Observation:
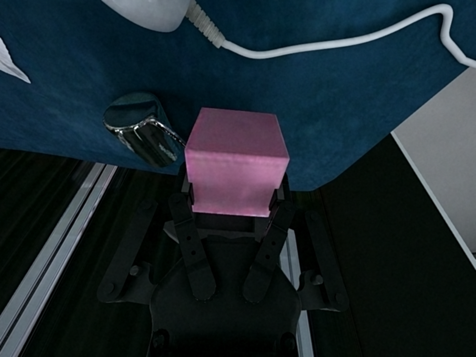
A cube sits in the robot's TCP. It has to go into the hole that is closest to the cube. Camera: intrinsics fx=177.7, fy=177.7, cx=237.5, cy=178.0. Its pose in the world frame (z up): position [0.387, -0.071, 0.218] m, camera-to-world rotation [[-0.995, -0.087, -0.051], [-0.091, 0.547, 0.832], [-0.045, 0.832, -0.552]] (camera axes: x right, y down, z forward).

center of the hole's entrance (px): (225, 202)
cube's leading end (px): (232, 187)
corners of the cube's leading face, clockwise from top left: (203, 164), (262, 169), (268, 217), (192, 212)
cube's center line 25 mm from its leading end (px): (234, 170)
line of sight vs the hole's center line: 26 degrees
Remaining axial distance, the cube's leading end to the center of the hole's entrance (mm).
Unclear at this size: roughly 17 to 40 mm. A closer look would settle it.
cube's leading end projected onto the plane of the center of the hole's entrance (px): (230, 202)
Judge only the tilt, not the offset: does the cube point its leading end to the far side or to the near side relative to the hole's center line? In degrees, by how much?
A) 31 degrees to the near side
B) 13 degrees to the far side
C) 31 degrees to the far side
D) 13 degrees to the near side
D
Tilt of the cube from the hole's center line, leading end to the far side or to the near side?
near side
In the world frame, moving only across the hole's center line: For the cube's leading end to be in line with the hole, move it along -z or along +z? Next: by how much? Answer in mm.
0.4 mm +z
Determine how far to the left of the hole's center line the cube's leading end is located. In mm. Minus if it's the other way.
-5.5
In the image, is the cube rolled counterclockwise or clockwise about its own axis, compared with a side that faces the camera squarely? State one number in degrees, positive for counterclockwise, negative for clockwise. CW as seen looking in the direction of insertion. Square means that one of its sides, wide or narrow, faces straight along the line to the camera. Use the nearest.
3
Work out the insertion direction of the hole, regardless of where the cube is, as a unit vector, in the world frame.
[0.00, 1.00, 0.00]
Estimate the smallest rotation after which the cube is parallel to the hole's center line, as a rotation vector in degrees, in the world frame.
[-13, 0, 0]
